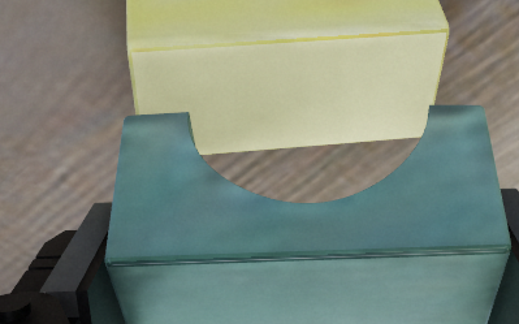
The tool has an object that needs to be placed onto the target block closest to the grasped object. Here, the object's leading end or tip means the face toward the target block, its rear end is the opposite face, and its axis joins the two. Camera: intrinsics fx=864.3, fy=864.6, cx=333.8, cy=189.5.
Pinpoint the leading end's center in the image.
(305,164)

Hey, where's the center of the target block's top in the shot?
(291,99)

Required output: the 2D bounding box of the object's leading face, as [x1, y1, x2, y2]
[120, 102, 483, 218]

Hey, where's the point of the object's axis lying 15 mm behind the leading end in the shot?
(306,232)

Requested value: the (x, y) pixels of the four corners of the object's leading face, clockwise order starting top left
(120,112), (483,102), (462,208), (149,218)

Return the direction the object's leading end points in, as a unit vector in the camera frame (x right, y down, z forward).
[-0.04, -0.79, 0.61]

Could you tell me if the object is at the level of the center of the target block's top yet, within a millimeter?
no

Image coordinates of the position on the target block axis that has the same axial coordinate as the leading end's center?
(303,164)

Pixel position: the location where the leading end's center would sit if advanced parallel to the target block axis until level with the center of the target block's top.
(292,99)

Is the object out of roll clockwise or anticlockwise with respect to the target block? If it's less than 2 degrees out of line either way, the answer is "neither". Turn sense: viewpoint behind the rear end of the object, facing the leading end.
anticlockwise

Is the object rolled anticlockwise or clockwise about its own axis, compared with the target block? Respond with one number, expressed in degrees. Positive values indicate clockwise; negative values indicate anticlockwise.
-3

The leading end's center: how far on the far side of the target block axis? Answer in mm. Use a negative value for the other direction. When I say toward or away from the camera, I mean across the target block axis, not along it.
0.2

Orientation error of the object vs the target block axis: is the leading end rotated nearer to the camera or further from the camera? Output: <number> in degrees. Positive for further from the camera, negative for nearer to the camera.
-3

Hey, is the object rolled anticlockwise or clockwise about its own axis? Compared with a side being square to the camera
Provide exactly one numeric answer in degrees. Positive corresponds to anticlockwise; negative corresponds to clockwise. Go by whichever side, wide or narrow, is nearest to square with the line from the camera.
0

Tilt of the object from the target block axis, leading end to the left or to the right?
right
